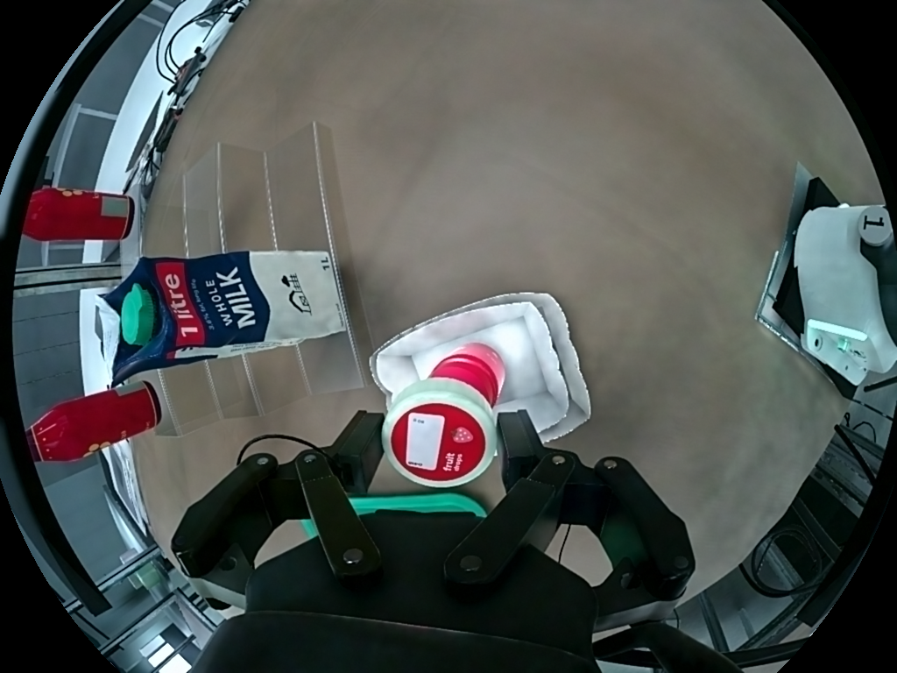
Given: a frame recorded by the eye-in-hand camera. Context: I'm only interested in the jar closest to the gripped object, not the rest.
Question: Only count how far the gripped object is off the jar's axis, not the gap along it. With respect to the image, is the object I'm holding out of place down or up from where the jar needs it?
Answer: up

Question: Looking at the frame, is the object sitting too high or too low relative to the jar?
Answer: Too high

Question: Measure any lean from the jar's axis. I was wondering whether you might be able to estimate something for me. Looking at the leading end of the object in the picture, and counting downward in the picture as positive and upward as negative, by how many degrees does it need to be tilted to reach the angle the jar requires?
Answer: +6°

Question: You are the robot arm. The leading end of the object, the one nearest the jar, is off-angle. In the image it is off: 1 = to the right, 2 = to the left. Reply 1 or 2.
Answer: 2

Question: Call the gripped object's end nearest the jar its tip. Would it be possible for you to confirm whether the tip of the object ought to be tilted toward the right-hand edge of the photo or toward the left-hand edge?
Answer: It ought to be tilted toward the right-hand edge.

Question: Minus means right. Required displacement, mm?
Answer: 5 mm
